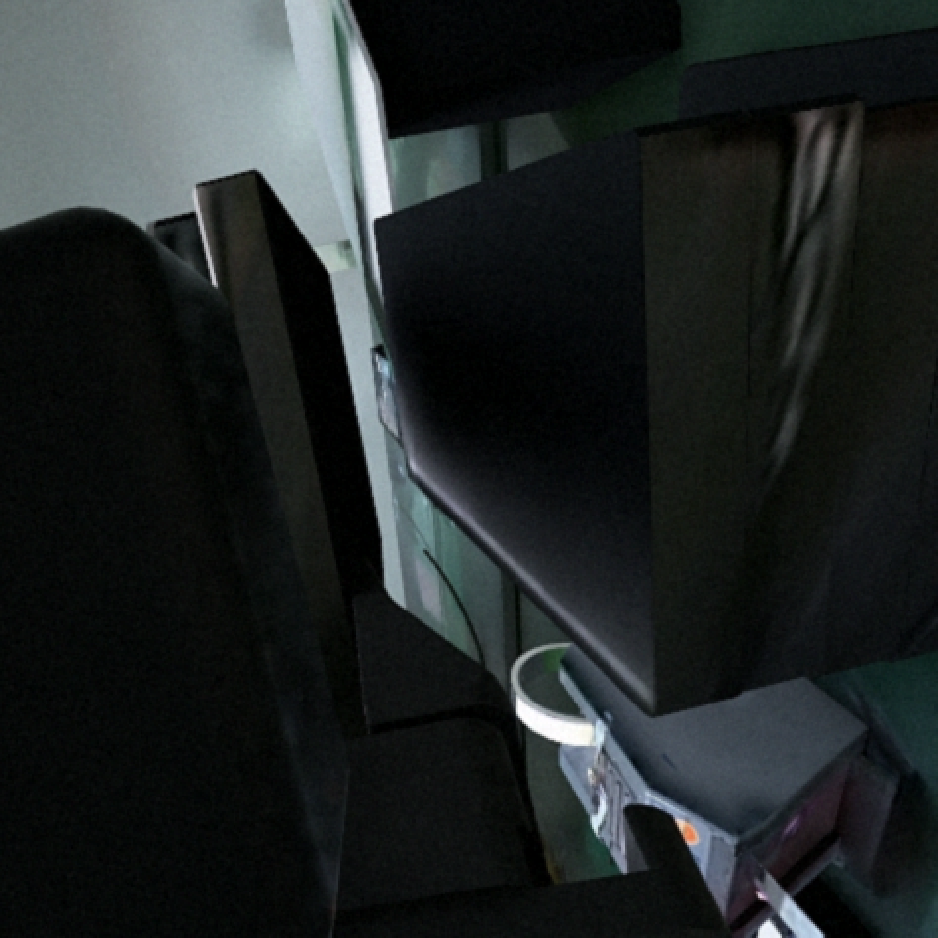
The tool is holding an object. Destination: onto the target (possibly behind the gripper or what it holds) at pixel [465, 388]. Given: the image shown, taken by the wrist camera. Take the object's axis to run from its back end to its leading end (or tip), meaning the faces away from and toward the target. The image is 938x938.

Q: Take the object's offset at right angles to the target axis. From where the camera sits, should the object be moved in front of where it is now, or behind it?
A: behind

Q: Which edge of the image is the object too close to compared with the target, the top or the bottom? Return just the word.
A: bottom

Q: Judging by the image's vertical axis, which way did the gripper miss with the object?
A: Down

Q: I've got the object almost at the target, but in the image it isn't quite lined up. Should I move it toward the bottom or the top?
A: top

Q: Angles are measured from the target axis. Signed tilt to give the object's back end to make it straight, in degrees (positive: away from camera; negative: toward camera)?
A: -12°

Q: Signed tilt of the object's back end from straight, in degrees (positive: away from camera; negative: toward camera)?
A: +12°

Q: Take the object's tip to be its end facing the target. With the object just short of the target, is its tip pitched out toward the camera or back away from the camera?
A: Out toward the camera
